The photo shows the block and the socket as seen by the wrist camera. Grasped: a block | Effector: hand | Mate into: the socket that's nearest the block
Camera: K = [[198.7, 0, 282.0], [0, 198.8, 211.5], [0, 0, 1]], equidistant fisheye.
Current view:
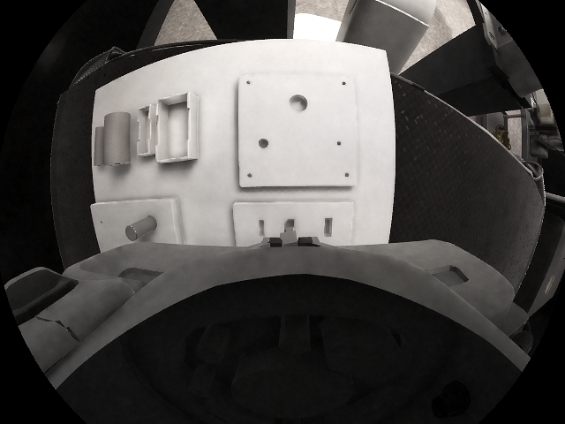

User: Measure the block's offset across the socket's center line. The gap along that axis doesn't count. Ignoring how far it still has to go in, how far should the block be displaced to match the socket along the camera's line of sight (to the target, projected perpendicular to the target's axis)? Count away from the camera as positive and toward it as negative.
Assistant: +1.9 mm
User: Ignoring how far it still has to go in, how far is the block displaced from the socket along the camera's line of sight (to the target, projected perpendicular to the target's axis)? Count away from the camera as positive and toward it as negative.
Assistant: -1.9 mm
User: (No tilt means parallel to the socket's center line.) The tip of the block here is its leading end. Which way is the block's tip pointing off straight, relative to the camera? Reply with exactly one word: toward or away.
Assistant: toward
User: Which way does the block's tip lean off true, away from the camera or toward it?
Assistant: Toward
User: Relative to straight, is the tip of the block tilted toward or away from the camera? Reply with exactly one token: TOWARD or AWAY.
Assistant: TOWARD
